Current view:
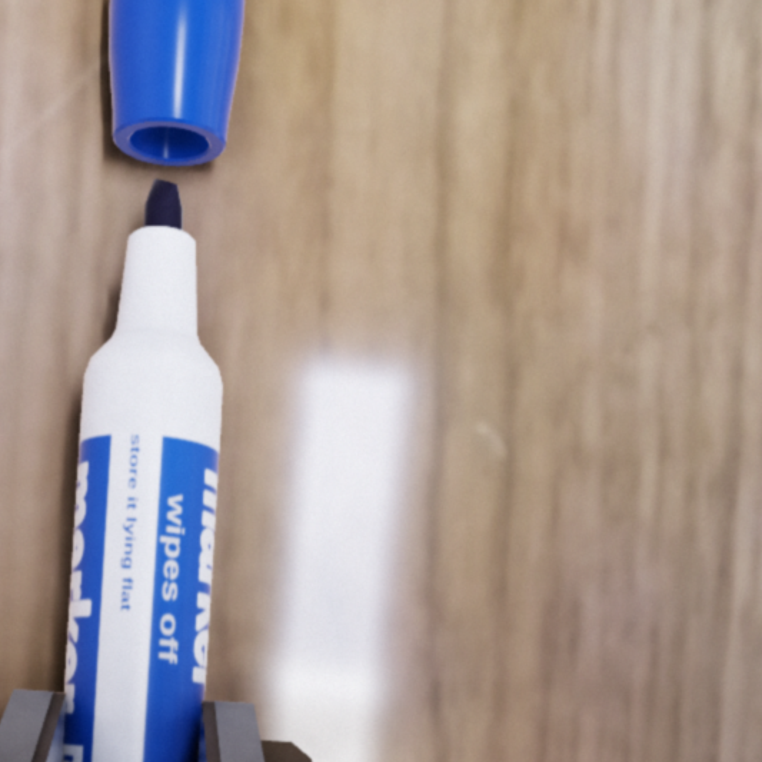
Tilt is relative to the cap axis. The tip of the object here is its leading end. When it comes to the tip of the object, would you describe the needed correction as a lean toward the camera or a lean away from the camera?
Toward
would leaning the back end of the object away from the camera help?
yes
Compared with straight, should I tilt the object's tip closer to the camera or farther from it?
Closer to the camera.
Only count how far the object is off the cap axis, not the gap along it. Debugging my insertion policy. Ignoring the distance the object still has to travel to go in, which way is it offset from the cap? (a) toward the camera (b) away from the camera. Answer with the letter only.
a
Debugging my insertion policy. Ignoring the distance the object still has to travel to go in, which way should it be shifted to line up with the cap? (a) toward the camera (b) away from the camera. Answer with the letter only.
b
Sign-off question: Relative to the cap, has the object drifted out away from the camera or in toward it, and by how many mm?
In toward the camera, 5.8 mm
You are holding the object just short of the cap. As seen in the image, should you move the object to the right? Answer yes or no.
Yes
